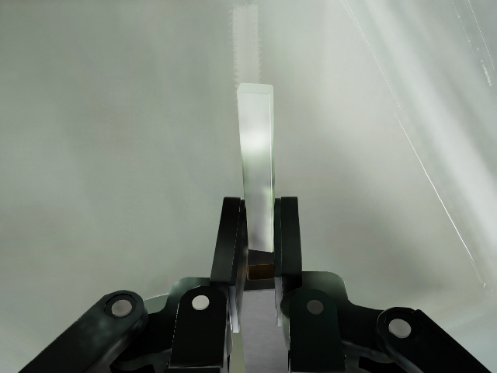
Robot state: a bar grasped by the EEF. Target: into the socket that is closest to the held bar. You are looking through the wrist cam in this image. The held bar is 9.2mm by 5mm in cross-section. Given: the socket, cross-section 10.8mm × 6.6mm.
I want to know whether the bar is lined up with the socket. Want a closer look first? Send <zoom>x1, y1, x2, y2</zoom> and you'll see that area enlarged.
<zoom>210, 150, 350, 290</zoom>
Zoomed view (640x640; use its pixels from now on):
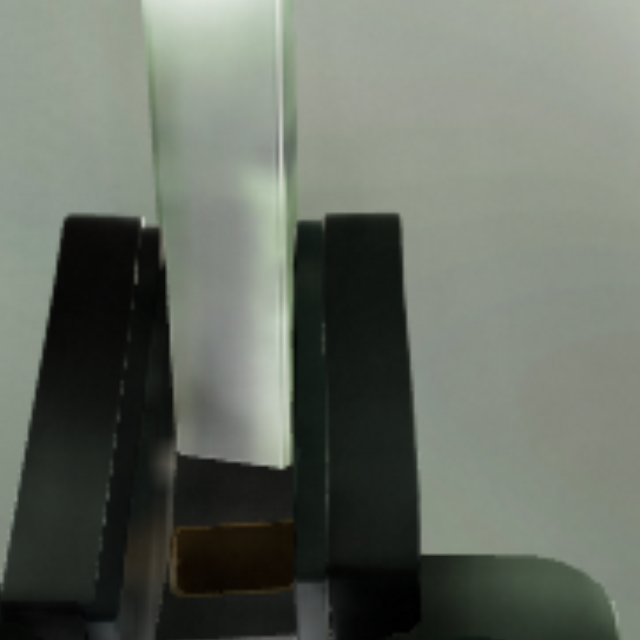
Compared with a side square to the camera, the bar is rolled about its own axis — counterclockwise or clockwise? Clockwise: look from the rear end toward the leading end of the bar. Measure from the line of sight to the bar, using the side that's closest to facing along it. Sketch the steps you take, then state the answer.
Across its leading end, its midline runs from (177, 432) to (298, 448)
Square to the camera, that would run from (176, 442) to (299, 437)
So it's rolled about 13° clockwise
Answer: Clockwise
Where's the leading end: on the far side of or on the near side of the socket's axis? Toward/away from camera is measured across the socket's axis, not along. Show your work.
Leading end at (237, 440), socket at (245, 557)
Gap along the axis ≈ 10.3 mm
Pushed straight in, it lands at (242, 536)
Its miss has a component of 21.9 px to the far side
Scale that way ≈ 9.67 px/mm
Offset = 21.9 / 9.67 = 2.3 mm
Answer: Far side
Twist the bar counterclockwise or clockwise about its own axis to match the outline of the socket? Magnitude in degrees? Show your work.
Across its leading end, its midline runs from (177, 432) to (298, 448)
Matched to the socket, that would run from (176, 444) to (299, 436)
So it's rolled about 15° clockwise
Answer: 15° counterclockwise
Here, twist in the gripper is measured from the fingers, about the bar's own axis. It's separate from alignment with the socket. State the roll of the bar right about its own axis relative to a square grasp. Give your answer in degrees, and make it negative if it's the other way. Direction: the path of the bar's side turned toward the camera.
-11
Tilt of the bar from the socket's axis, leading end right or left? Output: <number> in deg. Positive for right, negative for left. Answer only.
0
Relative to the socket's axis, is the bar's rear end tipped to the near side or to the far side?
Near side
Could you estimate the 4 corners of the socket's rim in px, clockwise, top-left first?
(173, 530), (312, 521), (319, 585), (176, 595)
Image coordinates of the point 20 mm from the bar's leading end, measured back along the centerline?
(229, 238)
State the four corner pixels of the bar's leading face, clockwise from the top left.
(184, 408), (304, 424), (292, 472), (170, 456)
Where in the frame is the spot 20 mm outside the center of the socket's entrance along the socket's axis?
(236, 364)
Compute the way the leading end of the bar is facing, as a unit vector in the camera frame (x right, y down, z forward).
[0.05, 0.77, 0.63]
